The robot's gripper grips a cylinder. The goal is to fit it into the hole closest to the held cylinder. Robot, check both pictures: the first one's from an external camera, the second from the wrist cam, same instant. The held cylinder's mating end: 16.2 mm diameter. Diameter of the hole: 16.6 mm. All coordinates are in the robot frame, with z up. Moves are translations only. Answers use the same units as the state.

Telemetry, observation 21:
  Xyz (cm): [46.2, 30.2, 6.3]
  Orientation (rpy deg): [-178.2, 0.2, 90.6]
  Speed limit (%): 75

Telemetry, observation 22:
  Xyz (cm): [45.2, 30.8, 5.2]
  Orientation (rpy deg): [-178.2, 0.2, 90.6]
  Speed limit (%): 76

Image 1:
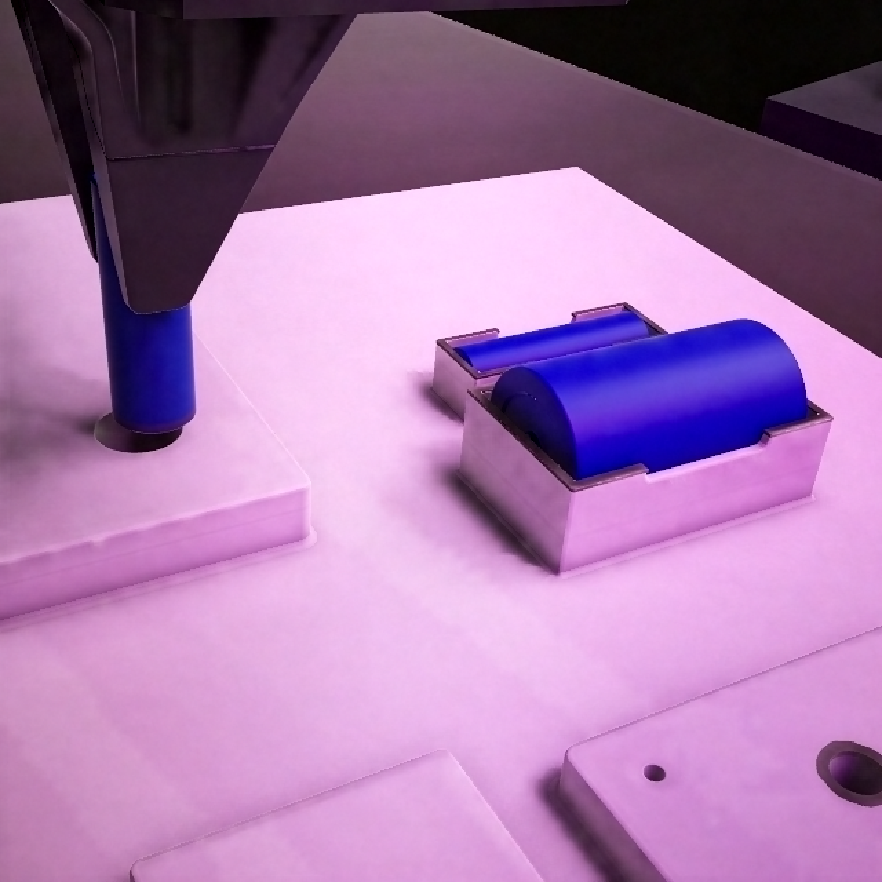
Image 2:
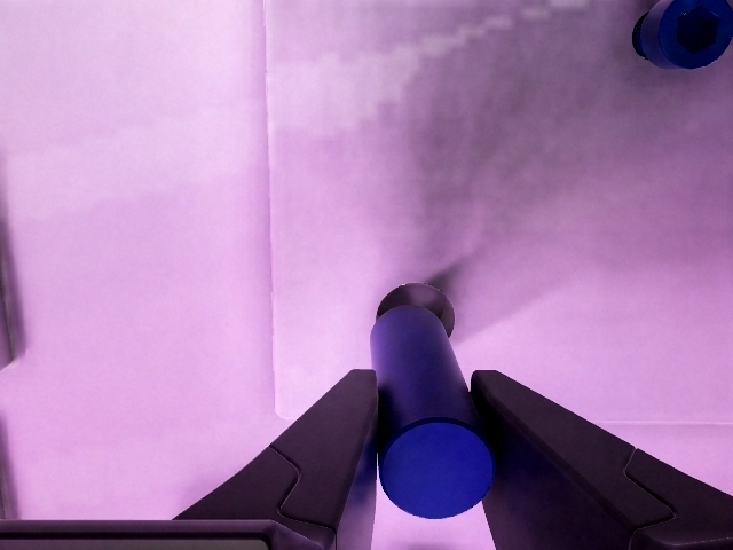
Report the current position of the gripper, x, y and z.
[45.2, 30.8, 5.2]

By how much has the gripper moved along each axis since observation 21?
[-1.0, 0.6, -1.1]

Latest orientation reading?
[-178.2, 0.2, 90.6]

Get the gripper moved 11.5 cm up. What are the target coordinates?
[45.2, 30.8, 16.7]
